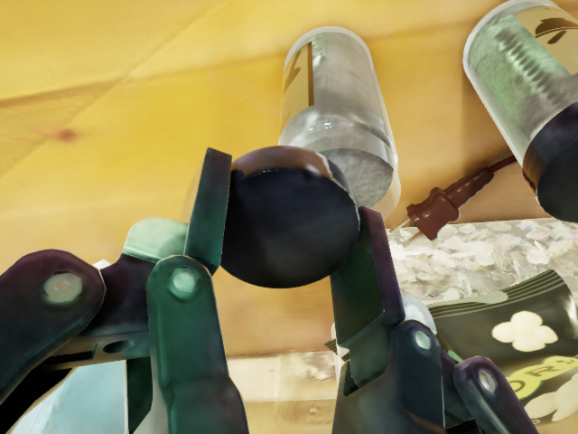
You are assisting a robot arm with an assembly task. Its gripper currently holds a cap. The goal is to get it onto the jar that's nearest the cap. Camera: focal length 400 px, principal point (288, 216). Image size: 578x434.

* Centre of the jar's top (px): (337, 180)
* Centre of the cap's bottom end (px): (281, 209)
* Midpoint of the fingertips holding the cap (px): (285, 199)
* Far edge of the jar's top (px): (336, 218)
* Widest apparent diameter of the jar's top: 109 px
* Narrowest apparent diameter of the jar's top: 82 px
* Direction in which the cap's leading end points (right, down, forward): [-0.05, -0.60, 0.80]
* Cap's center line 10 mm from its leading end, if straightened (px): (280, 233)
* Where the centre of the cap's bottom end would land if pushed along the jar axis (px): (283, 176)
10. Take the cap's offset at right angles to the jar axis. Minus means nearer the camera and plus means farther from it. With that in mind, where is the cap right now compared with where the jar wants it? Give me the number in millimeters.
-3 mm
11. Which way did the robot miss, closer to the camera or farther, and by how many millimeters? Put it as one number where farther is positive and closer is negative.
-3 mm
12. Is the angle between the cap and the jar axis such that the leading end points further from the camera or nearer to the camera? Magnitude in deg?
Further, 9 degrees
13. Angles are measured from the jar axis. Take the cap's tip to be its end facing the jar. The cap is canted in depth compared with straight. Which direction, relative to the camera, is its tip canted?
Away from the camera
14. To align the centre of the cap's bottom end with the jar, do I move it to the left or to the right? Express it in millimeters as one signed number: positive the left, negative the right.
-18
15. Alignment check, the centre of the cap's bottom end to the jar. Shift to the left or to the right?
Right
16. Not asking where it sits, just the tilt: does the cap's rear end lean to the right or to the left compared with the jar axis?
Right
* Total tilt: 10 degrees
